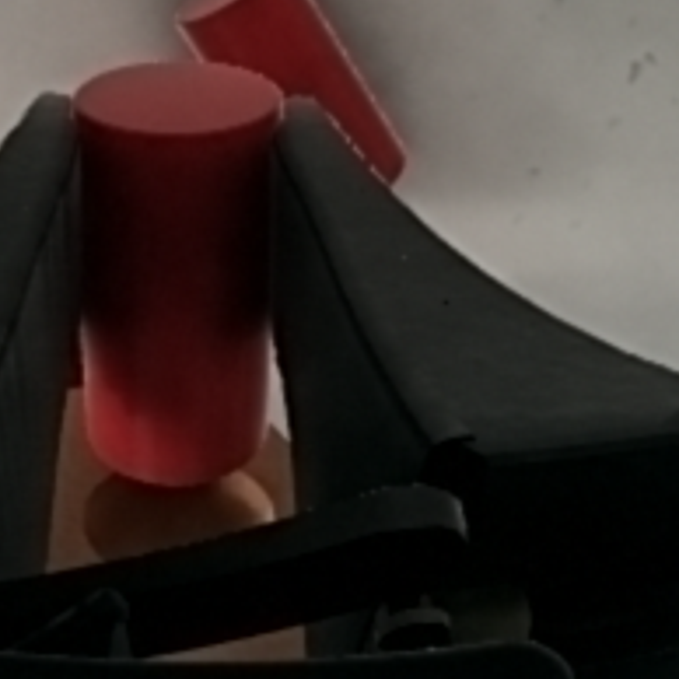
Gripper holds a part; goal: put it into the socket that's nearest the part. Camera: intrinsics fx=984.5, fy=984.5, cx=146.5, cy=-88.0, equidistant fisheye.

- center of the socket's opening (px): [178, 516]
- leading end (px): [177, 428]
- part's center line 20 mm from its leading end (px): [177, 308]
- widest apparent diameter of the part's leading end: 180 px
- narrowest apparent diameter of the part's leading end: 111 px
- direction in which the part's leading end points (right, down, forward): [0.01, 0.98, 0.18]
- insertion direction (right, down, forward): [0.01, 0.99, 0.17]
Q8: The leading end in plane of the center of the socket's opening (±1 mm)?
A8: no
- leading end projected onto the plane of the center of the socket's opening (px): [176, 492]
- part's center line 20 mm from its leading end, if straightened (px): [178, 307]
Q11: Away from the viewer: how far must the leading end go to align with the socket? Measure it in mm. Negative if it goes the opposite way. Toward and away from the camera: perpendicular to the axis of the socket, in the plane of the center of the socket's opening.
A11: -5.0
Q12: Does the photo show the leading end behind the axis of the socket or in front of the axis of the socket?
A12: behind
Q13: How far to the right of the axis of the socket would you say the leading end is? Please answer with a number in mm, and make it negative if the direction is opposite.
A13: -0.3
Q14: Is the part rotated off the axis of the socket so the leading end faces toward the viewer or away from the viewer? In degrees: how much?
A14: 1 degree away
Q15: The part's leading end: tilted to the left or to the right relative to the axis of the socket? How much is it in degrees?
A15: 0 degrees
